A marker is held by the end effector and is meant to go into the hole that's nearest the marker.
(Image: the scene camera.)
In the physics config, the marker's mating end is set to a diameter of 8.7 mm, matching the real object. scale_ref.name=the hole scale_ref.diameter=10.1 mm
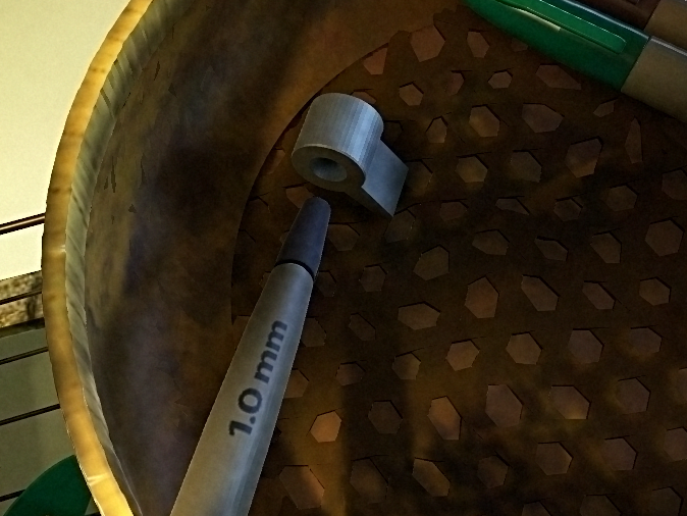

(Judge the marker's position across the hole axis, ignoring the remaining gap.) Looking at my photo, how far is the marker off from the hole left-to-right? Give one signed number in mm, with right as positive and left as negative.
+0.7 mm
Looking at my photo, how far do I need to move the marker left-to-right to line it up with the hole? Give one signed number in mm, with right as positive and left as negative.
-0.7 mm
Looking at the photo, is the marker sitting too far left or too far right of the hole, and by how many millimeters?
Too far right, 0.7 mm
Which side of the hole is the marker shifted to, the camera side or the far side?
The camera side, 2.4 mm.
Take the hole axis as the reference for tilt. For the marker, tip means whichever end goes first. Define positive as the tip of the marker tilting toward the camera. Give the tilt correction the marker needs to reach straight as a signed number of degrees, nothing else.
21
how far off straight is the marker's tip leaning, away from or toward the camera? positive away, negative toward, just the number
+21°
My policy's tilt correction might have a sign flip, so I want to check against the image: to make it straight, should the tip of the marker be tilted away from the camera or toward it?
The tip should be tilted toward the camera.
